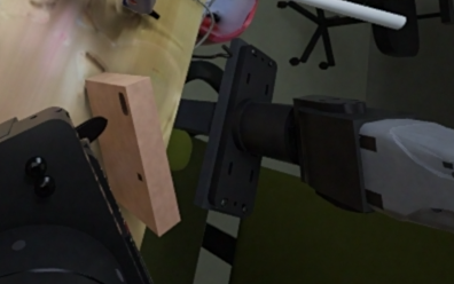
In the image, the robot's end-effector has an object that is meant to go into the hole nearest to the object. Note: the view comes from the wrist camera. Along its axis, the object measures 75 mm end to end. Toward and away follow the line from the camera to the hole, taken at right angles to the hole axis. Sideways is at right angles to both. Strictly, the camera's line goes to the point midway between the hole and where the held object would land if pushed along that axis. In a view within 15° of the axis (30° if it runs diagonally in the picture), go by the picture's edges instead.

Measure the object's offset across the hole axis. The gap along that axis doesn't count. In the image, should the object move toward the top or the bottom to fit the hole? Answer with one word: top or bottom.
top
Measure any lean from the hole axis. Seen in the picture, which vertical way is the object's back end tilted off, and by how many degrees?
Down, 9°
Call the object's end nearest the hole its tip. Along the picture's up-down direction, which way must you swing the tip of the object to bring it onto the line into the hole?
Downward
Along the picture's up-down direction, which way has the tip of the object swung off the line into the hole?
Upward
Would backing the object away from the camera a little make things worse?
Yes
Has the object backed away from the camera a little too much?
Yes
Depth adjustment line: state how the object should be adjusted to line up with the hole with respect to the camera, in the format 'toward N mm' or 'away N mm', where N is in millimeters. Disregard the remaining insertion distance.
toward 5.3 mm
